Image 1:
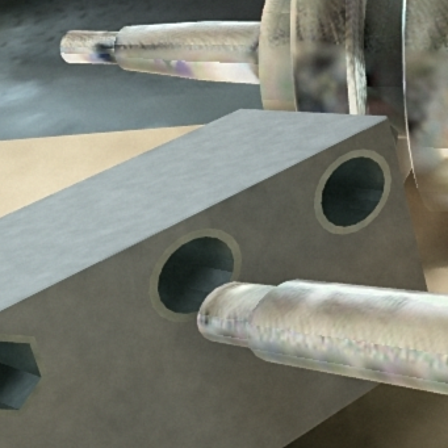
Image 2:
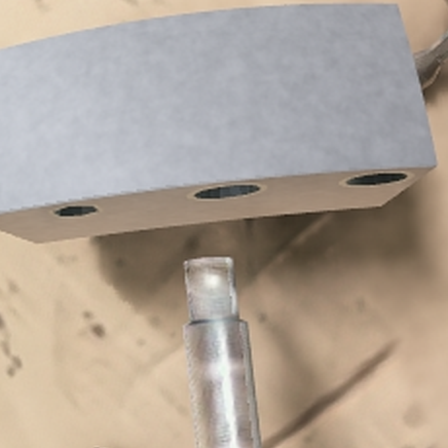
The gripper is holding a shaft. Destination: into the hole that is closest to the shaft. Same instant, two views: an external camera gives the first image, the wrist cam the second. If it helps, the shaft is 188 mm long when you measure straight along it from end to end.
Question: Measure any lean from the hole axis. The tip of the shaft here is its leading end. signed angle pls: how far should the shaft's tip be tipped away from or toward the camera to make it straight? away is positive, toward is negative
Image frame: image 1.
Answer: -2°

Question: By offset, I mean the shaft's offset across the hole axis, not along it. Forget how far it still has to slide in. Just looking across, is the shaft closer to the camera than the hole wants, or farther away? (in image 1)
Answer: closer

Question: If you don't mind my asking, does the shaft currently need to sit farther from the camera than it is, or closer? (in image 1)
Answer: farther

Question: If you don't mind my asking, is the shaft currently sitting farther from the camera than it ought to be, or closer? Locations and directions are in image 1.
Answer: closer

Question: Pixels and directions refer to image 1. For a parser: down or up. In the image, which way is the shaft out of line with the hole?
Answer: down

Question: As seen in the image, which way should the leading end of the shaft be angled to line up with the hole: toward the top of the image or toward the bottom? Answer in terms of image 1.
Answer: top

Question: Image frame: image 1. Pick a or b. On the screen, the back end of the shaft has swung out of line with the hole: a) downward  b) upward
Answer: b
